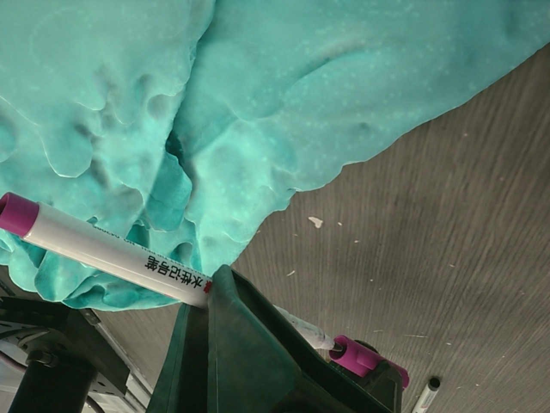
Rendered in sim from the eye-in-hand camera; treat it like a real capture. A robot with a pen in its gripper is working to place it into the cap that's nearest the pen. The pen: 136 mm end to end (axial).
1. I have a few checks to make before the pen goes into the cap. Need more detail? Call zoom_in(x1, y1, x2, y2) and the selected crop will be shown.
zoom_in(260, 290, 360, 390)
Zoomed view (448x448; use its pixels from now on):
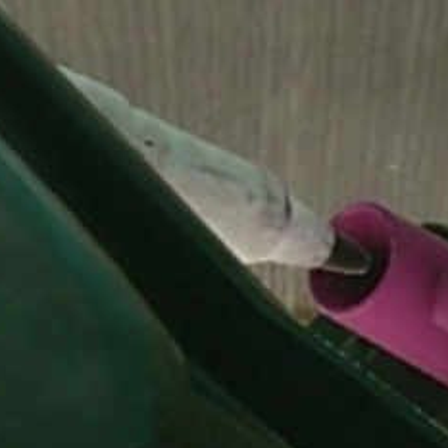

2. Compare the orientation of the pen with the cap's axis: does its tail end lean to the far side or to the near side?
near side

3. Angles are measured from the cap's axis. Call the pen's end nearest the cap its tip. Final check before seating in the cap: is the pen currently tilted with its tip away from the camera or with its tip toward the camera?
It is tilted with its tip 8° away from the camera.

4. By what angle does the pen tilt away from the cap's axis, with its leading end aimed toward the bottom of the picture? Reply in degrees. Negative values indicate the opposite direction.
-5

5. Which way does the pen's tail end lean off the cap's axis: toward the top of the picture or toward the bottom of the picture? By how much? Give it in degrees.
down, 5°

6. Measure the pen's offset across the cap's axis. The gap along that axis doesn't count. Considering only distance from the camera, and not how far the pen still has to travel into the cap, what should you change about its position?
Move it farther from the camera
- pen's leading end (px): (365, 263)
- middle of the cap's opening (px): (350, 257)
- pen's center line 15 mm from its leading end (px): (259, 219)
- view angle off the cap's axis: 47°
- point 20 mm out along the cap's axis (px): (197, 170)
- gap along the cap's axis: 1.5 mm
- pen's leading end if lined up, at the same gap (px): (340, 251)
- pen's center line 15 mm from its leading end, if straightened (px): (249, 197)
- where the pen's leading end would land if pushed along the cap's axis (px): (375, 269)
